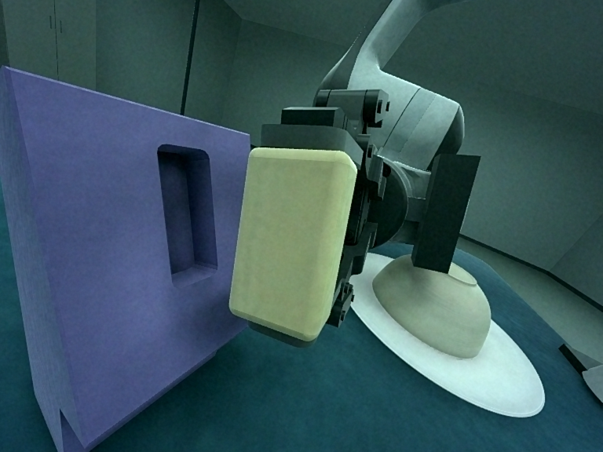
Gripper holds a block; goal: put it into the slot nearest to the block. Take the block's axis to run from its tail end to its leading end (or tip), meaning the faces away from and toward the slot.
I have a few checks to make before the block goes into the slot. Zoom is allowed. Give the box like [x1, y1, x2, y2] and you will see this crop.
[60, 50, 390, 380]
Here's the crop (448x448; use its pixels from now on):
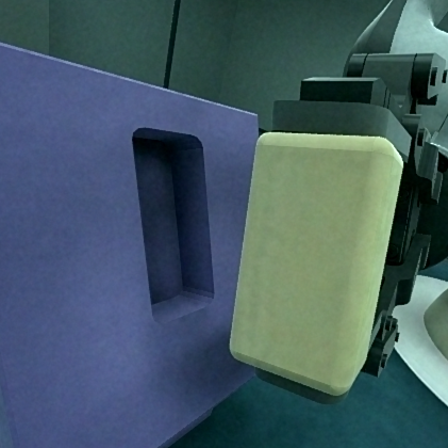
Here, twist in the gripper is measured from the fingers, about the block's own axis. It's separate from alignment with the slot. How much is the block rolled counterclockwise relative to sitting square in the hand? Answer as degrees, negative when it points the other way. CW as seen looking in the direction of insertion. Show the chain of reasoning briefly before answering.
Across its leading end, its midline runs from (246, 343) to (275, 140)
Square in the fingers, that would run from (253, 338) to (268, 137)
So it's rolled about 6° clockwise
=> -6
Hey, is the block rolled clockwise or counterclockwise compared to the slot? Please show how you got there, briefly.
Across its leading end, its midline runs from (246, 343) to (275, 140)
Matched to the slot, that would run from (253, 338) to (268, 137)
So it's rolled about 7° clockwise
=> clockwise
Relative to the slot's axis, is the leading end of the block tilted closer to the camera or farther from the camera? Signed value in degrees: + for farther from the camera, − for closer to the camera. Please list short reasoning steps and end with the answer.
If it were straight, the block would be seen about 47° from end-on
It's seen about 57° from end-on
Its tail end leans 57 - 47 = 10° farther from the camera, so its leading end points closer to the camera
=> -10
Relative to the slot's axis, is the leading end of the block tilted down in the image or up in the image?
up
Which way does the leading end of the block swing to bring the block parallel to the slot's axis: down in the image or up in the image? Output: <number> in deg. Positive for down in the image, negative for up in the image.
+6
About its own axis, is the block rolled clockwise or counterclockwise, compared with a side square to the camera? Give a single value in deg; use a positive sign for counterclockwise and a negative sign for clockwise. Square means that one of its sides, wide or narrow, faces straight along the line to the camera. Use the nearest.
+12
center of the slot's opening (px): (179, 227)
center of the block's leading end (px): (260, 245)
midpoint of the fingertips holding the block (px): (314, 255)
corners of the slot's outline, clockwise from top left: (130, 124), (202, 136), (215, 303), (153, 327)
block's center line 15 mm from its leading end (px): (327, 262)
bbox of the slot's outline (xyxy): [130, 124, 215, 327]
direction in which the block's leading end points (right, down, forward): [-0.91, -0.20, 0.35]
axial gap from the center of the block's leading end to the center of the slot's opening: 26.8 mm
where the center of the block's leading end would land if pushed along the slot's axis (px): (180, 236)
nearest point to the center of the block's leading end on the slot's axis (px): (259, 235)
